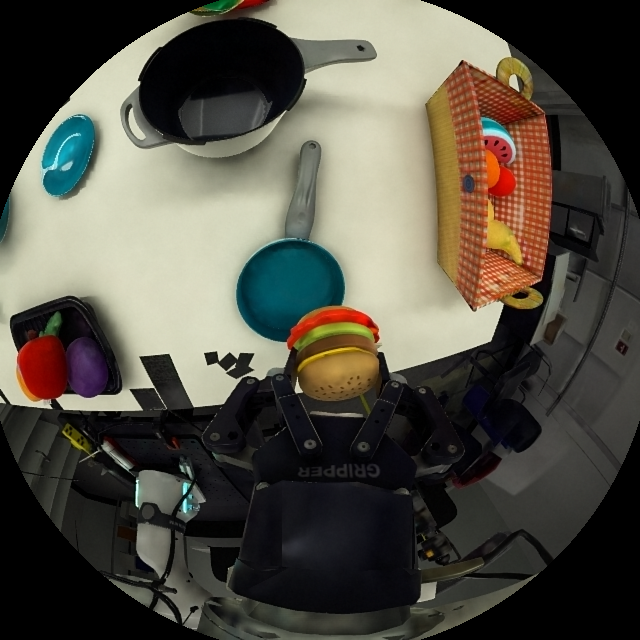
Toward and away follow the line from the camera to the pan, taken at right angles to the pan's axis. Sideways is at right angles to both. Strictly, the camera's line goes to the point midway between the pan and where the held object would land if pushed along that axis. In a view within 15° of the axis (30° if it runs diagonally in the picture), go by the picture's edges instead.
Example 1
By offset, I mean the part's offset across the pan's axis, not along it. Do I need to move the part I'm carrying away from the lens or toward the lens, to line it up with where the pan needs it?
I need to move it toward the lens.
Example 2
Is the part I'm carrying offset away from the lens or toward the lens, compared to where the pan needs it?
It's offset away from the lens.
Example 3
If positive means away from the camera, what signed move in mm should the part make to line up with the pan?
-21 mm
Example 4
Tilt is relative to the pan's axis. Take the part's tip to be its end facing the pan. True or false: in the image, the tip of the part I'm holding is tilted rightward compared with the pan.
True
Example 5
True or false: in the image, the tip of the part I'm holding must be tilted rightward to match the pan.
False
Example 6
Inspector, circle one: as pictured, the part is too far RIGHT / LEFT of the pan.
Right
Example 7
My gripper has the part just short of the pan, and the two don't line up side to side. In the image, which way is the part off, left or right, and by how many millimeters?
Right, 19 mm
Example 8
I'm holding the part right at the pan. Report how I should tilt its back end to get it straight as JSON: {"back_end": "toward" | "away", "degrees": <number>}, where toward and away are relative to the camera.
{"back_end": "toward", "degrees": 21}
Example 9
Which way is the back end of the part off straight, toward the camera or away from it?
Away from the camera, by 21°.
